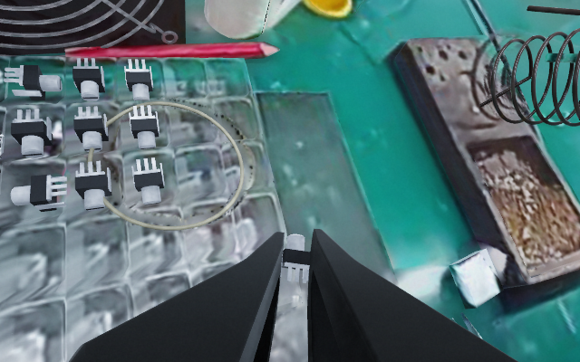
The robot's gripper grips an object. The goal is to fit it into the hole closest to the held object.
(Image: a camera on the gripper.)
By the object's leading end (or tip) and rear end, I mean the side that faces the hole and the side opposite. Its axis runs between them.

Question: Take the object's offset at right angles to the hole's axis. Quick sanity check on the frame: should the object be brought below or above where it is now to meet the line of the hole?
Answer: Below

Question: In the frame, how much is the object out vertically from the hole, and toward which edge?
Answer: 4 mm, toward the top edge

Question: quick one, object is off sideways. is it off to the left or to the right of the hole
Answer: to the right

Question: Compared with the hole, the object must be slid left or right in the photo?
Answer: Left

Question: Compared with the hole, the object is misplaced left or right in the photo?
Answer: Right
